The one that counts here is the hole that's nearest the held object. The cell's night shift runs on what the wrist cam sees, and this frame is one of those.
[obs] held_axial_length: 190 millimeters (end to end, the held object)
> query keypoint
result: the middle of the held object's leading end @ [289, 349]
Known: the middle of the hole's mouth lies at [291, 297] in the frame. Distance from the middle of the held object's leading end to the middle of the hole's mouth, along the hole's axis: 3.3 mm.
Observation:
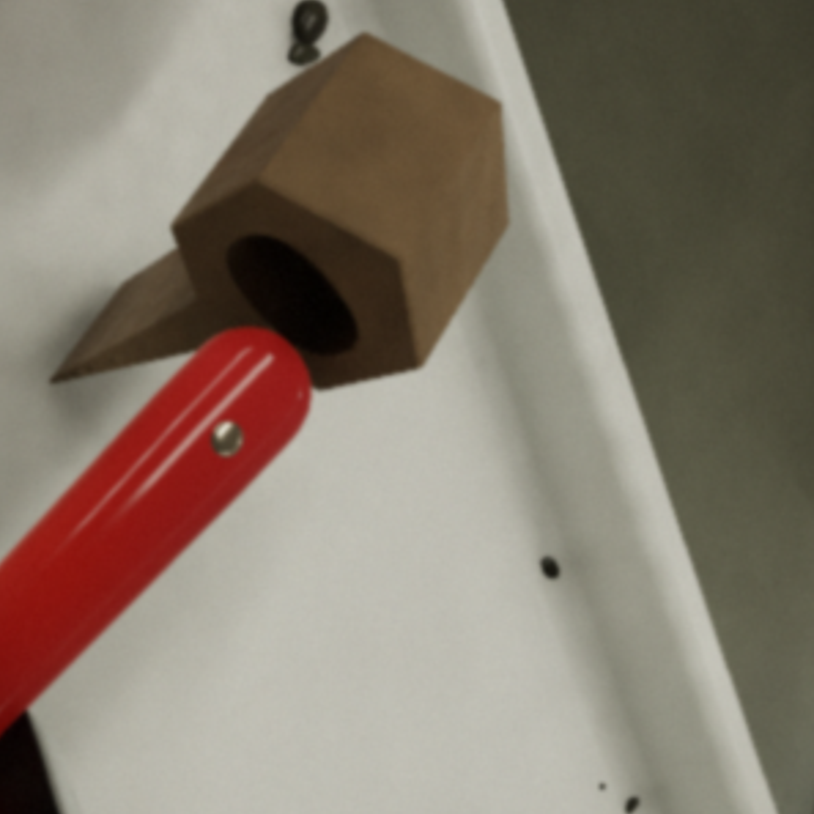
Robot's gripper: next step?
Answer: Swing the held object's back end 10 degrees to the right and 9 degrees nearer to the camera, pivoting on its leading end. Move the held object 3.6 mm to the left and 5.1 mm nearer to the camera. Then push it straight in.
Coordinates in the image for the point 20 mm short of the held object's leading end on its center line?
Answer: [188, 454]
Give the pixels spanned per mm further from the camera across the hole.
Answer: 4.7
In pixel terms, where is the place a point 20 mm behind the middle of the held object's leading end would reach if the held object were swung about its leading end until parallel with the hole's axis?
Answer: [214, 463]
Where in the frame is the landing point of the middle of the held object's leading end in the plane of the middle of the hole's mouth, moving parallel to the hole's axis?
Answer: [301, 331]
